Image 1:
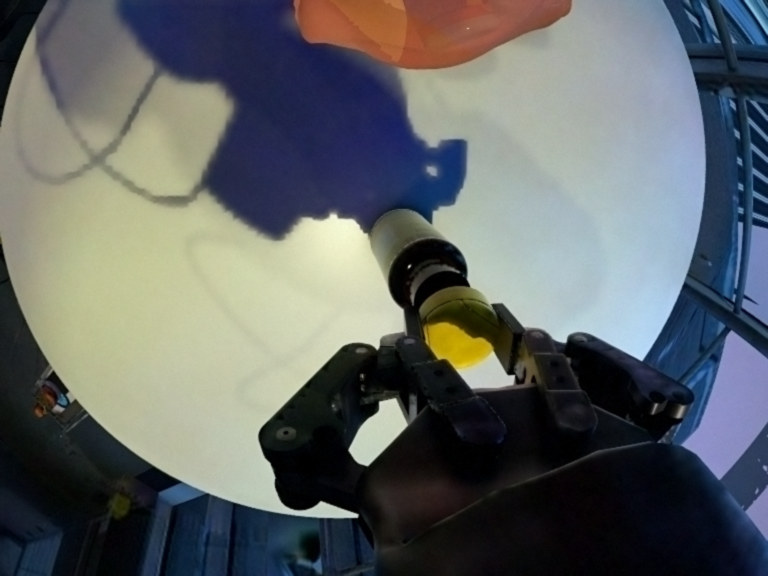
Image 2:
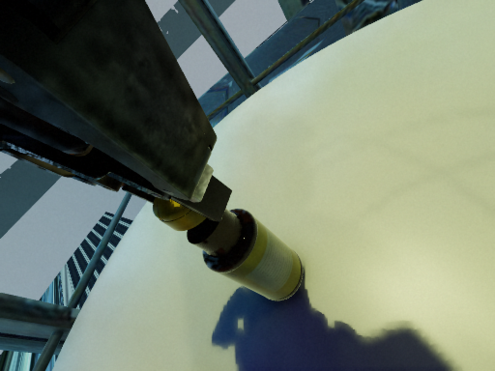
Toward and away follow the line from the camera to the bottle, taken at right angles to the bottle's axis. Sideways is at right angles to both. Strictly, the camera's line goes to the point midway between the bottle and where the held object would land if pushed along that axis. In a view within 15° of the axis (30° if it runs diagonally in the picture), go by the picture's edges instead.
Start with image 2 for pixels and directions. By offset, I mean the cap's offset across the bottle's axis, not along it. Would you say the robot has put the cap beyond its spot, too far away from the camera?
Yes

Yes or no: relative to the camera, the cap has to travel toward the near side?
Yes

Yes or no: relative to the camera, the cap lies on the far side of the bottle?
Yes

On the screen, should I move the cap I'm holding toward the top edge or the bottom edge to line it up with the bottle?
bottom

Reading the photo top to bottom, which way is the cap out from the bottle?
Toward the top

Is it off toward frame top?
Yes

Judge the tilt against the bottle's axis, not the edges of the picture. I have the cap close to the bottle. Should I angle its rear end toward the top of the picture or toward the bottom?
Bottom

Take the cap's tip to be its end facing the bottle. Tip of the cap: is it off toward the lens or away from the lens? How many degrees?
Away from the lens, 8°
